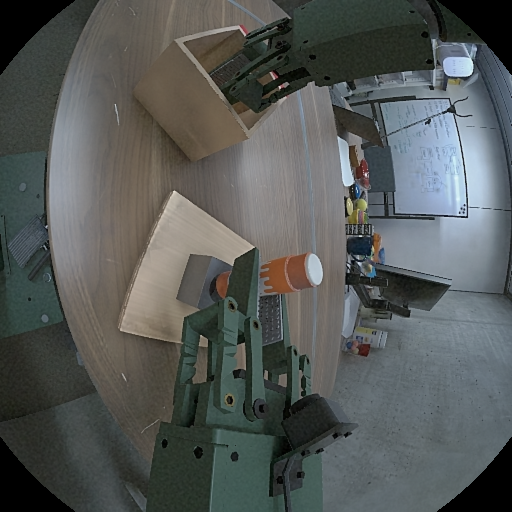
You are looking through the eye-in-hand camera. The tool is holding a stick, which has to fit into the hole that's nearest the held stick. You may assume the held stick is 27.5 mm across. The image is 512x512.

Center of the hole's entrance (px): (221, 288)
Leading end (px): (227, 286)
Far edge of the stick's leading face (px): (237, 288)
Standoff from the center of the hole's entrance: 5.5 mm
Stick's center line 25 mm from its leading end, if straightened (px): (245, 290)
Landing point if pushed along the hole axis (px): (223, 285)
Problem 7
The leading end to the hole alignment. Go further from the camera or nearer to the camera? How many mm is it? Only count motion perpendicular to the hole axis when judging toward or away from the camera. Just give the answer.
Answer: 1.2 mm nearer
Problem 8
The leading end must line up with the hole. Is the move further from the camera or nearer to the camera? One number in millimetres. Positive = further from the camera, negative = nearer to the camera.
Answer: -1.2
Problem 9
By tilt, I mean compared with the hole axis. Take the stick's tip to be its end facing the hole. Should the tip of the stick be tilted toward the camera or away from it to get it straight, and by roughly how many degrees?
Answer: Toward the camera, 5°
